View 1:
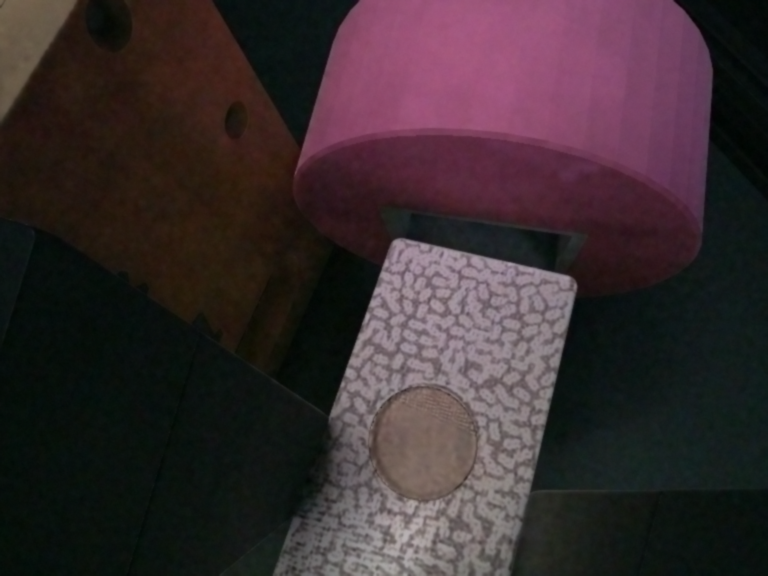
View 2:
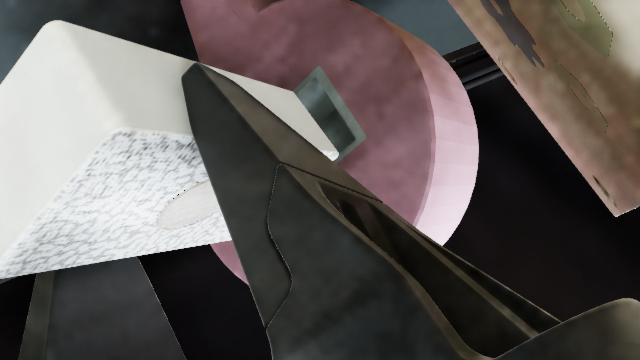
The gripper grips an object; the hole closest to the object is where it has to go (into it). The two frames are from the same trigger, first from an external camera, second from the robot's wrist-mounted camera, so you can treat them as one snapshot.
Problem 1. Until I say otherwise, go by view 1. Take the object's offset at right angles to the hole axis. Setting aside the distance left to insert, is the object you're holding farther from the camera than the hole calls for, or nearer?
Nearer

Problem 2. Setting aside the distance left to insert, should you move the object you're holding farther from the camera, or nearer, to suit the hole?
Farther

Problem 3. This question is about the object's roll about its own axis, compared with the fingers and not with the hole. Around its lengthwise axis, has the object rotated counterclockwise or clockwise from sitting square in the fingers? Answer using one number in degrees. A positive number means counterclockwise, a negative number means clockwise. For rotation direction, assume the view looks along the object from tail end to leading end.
1.5

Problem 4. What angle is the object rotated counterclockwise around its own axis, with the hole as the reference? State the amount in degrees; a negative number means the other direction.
2.7

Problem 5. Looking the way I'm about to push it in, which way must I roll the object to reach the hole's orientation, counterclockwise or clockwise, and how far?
Clockwise, 2.7°.

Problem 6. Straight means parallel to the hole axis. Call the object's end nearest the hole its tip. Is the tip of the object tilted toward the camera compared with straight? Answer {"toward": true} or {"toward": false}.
{"toward": false}

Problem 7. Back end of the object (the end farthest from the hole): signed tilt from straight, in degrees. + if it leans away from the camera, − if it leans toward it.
-4.0°

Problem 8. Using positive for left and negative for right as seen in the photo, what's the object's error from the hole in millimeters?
-2.4 mm

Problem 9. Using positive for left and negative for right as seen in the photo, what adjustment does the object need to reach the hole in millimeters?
+2.4 mm

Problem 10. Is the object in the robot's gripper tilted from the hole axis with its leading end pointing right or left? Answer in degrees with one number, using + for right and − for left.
6.0

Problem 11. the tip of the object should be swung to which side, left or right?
left
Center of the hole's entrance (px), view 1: (477, 241)
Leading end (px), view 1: (482, 275)
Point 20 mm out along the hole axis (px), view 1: (461, 327)
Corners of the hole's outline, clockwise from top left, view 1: (390, 210), (573, 236), (554, 269), (402, 246)
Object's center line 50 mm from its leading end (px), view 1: (409, 520)
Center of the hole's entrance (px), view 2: (289, 149)
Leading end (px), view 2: (270, 166)
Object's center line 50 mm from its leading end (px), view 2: (121, 159)
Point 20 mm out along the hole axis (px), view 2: (240, 144)
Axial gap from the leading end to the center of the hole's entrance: 9.0 mm
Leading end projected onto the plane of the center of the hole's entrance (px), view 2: (290, 167)
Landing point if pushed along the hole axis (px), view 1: (489, 235)
